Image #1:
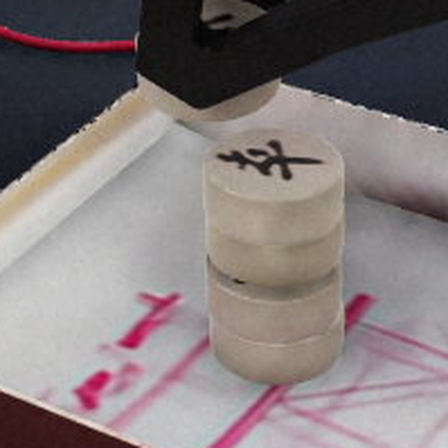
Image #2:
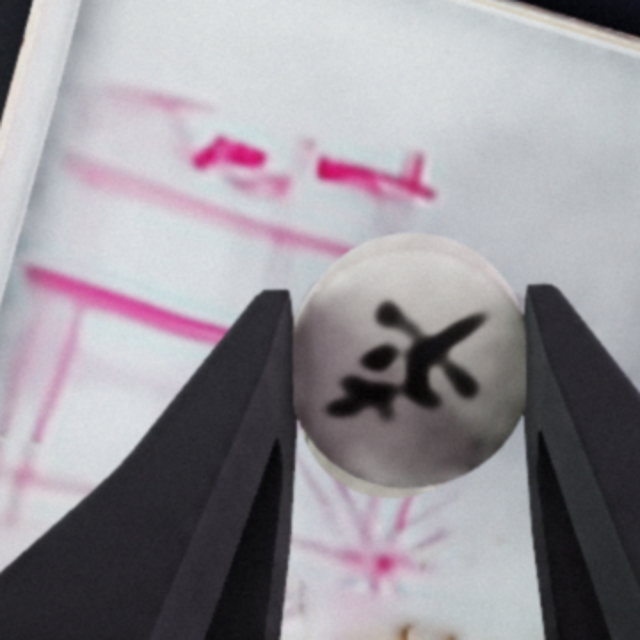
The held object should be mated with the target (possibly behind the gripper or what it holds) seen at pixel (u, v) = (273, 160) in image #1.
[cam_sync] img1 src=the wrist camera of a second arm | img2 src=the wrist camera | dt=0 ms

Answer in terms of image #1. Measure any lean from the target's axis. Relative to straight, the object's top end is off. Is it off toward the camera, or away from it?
toward
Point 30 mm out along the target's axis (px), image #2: (428, 503)

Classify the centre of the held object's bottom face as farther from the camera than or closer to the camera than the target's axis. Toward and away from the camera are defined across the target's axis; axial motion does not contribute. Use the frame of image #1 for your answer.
Farther

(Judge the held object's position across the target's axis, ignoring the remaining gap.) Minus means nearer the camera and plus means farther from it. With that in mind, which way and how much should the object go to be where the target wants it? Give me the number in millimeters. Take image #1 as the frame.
-2.7 mm
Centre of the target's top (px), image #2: (399, 404)
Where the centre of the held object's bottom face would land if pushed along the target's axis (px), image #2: (398, 310)
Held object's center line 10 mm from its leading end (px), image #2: (410, 369)

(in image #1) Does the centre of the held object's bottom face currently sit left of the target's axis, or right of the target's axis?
Left

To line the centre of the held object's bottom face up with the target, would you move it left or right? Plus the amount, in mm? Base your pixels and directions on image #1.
12.2 mm right
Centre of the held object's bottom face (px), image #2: (411, 343)

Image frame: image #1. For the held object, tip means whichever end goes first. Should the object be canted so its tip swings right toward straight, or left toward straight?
Left
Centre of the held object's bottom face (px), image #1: (209, 81)
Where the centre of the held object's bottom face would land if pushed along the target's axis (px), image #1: (208, 151)
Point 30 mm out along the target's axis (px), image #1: (278, 17)
